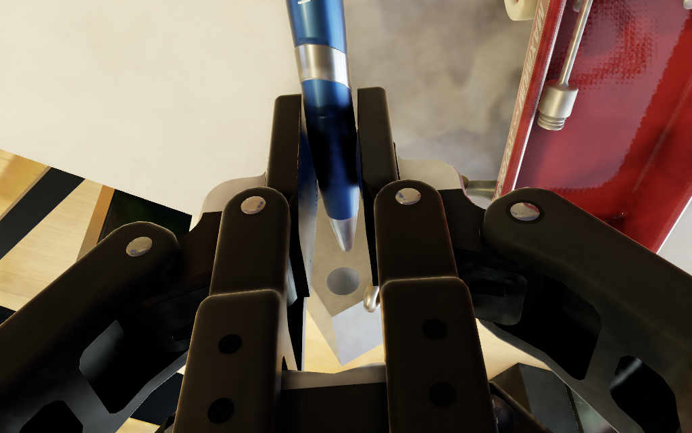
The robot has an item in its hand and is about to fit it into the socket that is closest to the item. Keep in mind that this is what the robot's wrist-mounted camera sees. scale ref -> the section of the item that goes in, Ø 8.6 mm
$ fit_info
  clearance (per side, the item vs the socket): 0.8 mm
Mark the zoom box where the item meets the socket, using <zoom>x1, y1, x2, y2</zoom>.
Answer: <zoom>260, 140, 480, 360</zoom>
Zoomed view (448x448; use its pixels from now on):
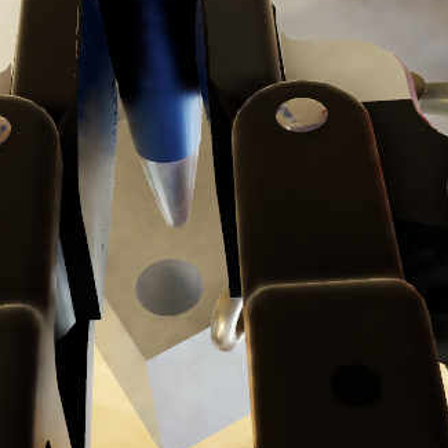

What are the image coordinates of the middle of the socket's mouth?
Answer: (169, 287)

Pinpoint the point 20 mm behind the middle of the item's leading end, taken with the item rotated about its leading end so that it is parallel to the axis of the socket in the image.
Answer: (163, 121)

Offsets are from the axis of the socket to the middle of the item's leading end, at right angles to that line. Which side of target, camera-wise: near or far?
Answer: Near.

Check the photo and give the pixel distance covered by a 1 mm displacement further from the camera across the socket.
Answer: 5.5

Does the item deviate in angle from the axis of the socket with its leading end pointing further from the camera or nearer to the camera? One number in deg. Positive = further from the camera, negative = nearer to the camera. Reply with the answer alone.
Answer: -6

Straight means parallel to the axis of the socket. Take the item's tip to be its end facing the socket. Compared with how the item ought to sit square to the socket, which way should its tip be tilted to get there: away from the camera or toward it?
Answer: Away from the camera

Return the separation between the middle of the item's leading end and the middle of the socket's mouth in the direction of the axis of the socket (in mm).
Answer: 20.1

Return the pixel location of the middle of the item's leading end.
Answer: (177, 221)

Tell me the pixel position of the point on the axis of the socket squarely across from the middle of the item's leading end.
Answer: (156, 204)

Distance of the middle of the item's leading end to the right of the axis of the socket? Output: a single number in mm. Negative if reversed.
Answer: +2.5

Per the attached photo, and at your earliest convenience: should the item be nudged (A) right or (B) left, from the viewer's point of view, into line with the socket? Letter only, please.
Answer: B

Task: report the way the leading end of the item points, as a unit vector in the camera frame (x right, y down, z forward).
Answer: [0.09, 0.72, 0.69]

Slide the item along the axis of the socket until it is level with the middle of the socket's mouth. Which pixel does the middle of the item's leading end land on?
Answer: (189, 304)

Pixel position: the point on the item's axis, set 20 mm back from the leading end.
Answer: (162, 110)
